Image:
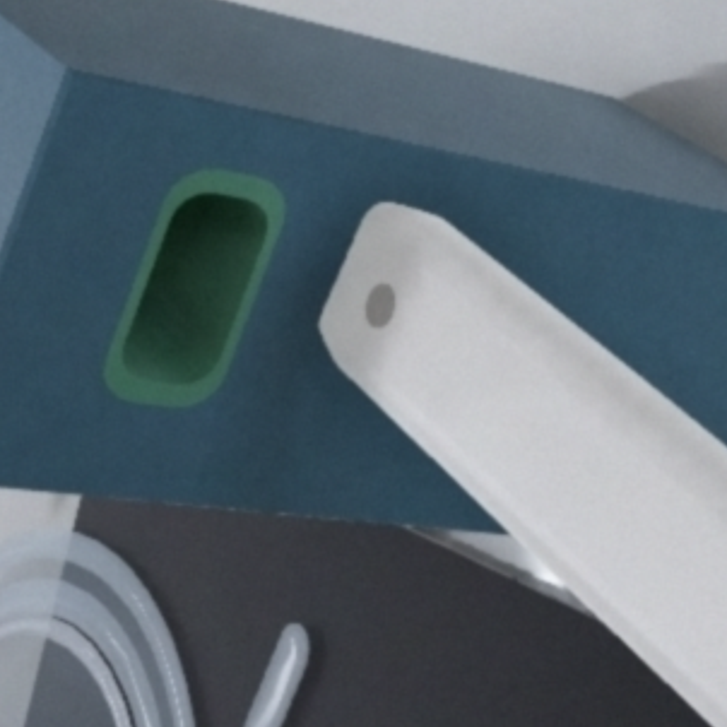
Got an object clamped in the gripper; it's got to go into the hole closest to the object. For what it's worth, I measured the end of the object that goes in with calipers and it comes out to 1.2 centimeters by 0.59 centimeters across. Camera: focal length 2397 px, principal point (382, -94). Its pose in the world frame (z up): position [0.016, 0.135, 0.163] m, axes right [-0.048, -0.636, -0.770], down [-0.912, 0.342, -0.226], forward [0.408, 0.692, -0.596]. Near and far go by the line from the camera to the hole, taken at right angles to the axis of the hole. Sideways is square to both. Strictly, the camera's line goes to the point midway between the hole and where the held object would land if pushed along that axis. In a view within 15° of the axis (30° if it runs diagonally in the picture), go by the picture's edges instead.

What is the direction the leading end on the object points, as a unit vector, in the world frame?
[0.64, 0.77, -0.03]
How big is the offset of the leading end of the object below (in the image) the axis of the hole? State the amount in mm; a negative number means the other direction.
-8.5
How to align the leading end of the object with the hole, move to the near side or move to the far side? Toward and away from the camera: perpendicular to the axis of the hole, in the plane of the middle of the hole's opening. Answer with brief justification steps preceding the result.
Leading end at (361, 267), hole at (195, 289)
Gap along the axis ≈ 9.1 mm
Pushed straight in, it lands at (295, 216)
Its miss has a component of 31.4 px to the far side
Scale that way ≈ 10.89 px/mm
Offset = 31.4 / 10.89 = 2.9 mm
Answer: Near side
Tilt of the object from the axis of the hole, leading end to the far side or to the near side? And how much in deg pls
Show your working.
If it were straight, the object would be seen about 41° from end-on
It's seen about 41° from end-on
Its back end leans 41 - 41 = 0°
Answer: 0°
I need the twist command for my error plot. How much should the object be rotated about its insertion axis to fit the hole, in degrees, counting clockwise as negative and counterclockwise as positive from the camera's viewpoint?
2°
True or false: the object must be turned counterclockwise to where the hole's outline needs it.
True
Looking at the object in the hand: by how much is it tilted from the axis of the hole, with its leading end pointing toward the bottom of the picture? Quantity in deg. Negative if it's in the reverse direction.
-2
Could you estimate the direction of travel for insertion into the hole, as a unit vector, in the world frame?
[0.61, 0.79, 0.00]
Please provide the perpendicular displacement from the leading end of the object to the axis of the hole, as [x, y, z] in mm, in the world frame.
[-5.3, 4.0, 6.0]
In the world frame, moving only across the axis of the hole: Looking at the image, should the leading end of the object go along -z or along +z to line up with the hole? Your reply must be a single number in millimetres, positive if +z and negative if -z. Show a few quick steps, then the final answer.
Move toward the bottom of the picture ≈ 8.5 mm, along [-0.73, 0.56, 0.40]
Move to the far side ≈ -2.9 mm, along [-0.31, 0.24, -0.92]
z: 8.5 × 0.4 + -2.9 × -0.92 = 6.1 mm
Answer: 6.1
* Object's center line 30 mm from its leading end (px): (613, 487)
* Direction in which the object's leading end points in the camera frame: [-0.50, -0.31, 0.81]
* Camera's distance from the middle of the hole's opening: 17.2 cm
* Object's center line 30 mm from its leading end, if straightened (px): (629, 473)
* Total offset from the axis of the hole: 9.0 mm
